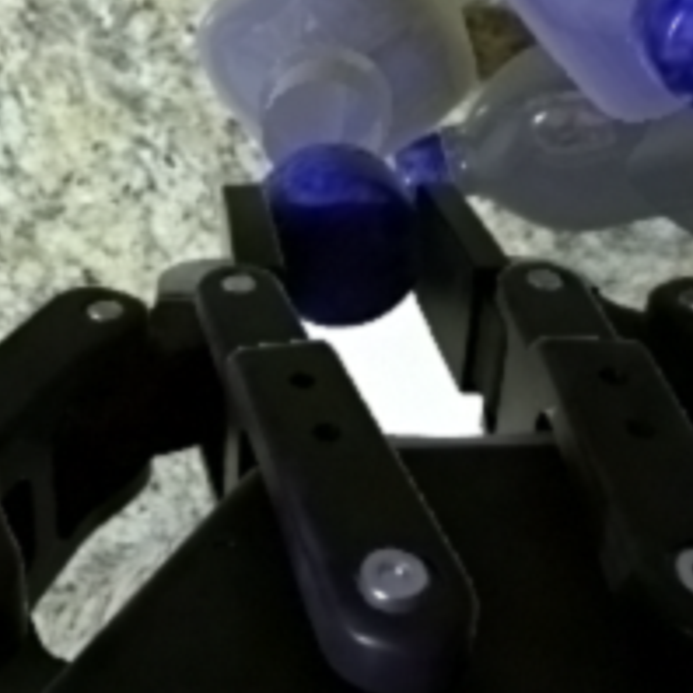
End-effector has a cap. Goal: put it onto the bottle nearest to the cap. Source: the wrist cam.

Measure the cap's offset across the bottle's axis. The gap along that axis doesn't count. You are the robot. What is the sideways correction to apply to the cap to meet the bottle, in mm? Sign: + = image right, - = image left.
-3.6 mm

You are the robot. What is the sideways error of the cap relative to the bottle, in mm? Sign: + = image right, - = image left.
+3.6 mm

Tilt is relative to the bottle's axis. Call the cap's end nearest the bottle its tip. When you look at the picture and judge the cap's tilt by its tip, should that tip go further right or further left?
The tip should go further right.

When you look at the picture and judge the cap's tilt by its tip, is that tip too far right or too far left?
The tip is too far left.

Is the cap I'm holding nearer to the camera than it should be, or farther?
It's farther than it should be.

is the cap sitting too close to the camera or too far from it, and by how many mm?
too far from the camera, 5.2 mm

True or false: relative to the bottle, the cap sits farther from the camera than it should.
True
